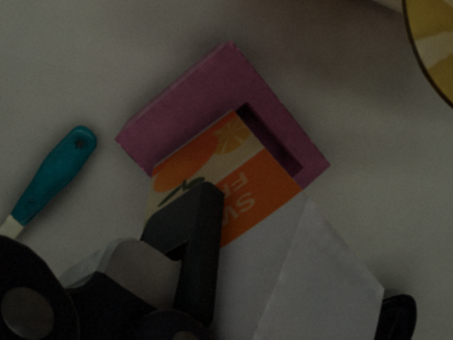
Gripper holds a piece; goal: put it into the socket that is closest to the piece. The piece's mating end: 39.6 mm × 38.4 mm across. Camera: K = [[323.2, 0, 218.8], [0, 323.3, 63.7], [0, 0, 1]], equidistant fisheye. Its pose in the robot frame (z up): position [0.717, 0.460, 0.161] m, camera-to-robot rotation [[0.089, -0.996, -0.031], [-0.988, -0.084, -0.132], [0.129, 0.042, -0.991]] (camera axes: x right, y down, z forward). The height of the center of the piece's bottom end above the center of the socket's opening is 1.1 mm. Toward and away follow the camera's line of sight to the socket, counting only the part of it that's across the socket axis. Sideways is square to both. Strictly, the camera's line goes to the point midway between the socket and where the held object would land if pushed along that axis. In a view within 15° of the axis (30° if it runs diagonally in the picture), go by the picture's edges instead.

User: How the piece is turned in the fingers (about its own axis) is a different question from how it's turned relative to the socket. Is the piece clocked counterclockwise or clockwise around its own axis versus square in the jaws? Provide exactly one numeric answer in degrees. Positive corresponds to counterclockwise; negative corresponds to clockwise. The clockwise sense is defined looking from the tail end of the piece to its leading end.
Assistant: -6
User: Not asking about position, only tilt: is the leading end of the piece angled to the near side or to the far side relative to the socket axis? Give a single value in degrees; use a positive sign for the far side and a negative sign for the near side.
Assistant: -2
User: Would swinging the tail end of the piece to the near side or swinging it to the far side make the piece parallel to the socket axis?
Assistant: near side
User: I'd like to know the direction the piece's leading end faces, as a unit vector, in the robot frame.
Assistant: [0.03, 0.01, -1.00]
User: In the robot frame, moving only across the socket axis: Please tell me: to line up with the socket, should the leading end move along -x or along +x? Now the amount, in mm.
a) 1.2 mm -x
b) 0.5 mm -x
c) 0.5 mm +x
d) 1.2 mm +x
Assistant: d
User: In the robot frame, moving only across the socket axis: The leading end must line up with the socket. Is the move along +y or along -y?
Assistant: -y
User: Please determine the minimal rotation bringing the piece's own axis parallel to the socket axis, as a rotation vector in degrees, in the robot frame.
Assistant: [-1, 1, 0]
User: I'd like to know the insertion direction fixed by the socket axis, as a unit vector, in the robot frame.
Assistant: [0.00, 0.00, -1.00]
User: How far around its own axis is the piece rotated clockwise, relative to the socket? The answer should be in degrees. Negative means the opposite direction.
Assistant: 2
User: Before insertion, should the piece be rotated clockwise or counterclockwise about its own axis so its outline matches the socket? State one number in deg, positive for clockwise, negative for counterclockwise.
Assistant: -2
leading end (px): (221, 171)
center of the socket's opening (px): (238, 168)
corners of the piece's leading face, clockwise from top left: (153, 165), (231, 106), (284, 173), (212, 227)
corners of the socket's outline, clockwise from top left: (167, 165), (247, 99), (303, 167), (230, 227)
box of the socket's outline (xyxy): [167, 99, 303, 227]
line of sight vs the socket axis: 23°
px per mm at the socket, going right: 2.4
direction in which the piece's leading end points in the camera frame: [-0.14, -0.07, 0.99]
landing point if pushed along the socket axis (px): (220, 170)
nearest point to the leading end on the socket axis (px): (239, 169)
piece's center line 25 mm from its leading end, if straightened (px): (231, 197)
